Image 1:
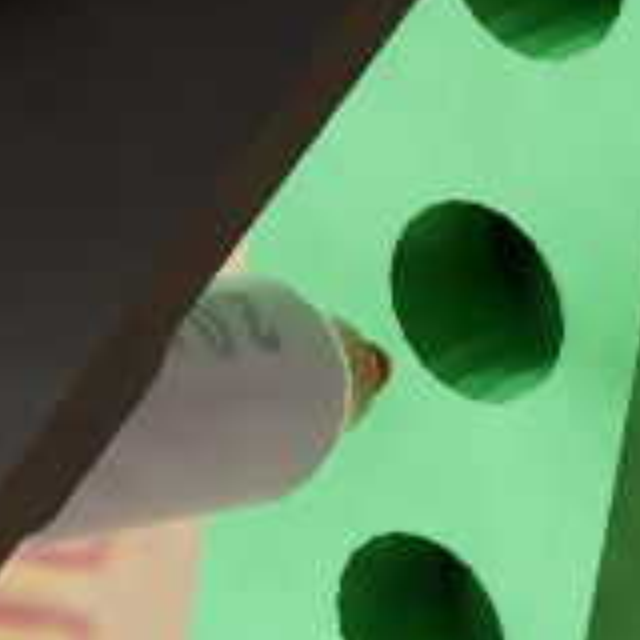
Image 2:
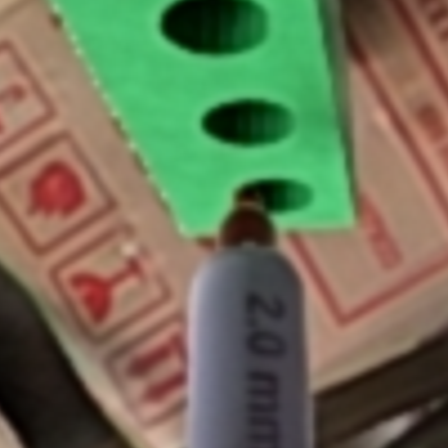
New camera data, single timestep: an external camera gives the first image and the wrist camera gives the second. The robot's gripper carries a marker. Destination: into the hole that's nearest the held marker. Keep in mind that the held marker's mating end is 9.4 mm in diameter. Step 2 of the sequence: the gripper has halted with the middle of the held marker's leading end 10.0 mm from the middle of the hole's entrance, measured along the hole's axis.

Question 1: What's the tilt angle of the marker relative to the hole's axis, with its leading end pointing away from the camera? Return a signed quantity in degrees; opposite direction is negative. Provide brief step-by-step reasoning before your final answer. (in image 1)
Leading end at [381, 366]
20 mm back along its center line: [238, 388]
If it were straight, that would be at [205, 459]
The difference has a component of 53.5 px closer to the camera
At about 10.73 px/mm, that's 53.5 / 10.73 = 5.0 mm
Its rear end leans asin(5.0 / 20) = 14° that way, so its leading end points farther from the camera
Final answer: 14

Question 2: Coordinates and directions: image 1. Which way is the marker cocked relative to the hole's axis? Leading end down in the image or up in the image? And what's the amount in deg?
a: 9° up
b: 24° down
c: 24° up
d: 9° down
d

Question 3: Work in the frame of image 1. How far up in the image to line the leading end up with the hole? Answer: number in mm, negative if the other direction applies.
0.8

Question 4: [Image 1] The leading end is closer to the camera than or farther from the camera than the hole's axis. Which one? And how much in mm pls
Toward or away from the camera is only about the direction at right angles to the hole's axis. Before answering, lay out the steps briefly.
Image 1: leading end at [381, 366], hole at [476, 302]
Image 2: leading end at [247, 186], hole at [249, 123]
Let g be the gap along the axis, d the offset away from image 1's camera, and s the offset downward in image 1
s ≈ 0.8 mm
In image 1 it looks 7.9 mm out along the axis: 0.66 g + 0.75 d = 7.9
In image 2 it looks 9.6 mm out along the axis: 0.87 g + 0.4 d + 0.28 s = 9.6
Solving: g = 10.0 mm, d = 1.8 mm
Final answer: 1.8 mm farther
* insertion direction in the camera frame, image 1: [0.57, -0.37, 0.73]
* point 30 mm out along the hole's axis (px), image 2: [249, 306]
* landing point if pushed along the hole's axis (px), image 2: [247, 129]
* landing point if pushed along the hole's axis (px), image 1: [464, 321]

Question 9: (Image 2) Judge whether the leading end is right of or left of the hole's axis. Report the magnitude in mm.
0.4 mm left

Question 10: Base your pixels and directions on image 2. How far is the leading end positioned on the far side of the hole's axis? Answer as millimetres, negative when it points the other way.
1.9

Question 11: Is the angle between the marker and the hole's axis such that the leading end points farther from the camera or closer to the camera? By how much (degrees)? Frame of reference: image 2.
17° farther

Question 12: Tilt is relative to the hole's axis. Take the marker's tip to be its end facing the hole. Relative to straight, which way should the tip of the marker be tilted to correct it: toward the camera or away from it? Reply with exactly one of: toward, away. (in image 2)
toward
